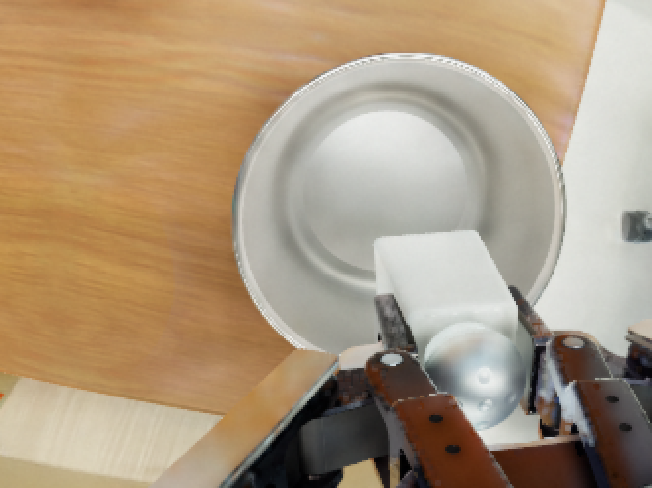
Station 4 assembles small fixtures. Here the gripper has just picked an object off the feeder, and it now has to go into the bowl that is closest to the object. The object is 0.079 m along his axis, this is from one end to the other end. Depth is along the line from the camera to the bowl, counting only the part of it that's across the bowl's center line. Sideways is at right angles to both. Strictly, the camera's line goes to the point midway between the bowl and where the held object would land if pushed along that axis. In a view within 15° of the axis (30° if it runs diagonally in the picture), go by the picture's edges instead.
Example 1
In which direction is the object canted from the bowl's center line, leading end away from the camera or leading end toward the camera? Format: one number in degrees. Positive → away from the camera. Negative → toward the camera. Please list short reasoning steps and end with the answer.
If it were straight, the object would be seen about 25° from end-on
It's seen about 23° from end-on
Its back end leans 25 - 23 = 2° toward the camera, so its leading end points away from the camera
So: +2

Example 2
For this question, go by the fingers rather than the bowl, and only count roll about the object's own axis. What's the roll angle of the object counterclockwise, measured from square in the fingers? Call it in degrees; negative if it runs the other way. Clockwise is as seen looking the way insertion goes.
+1

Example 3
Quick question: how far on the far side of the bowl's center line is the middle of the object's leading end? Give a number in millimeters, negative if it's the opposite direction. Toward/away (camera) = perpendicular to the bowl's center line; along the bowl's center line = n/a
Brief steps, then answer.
Leading end at (427, 282), bowl at (406, 228)
Gap along the axis ≈ 6.7 mm
Pushed straight in, it lands at (423, 275)
Its miss has a component of 49.2 px away from the camera
Scale that way ≈ 2.67 px/mm
Offset = 49.2 / 2.67 = 18.4 mm
So: +18.4
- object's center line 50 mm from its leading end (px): (458, 348)
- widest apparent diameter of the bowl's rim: 325 px
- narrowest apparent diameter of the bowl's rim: 307 px
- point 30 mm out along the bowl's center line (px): (424, 258)
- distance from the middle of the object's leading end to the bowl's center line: 18.6 mm
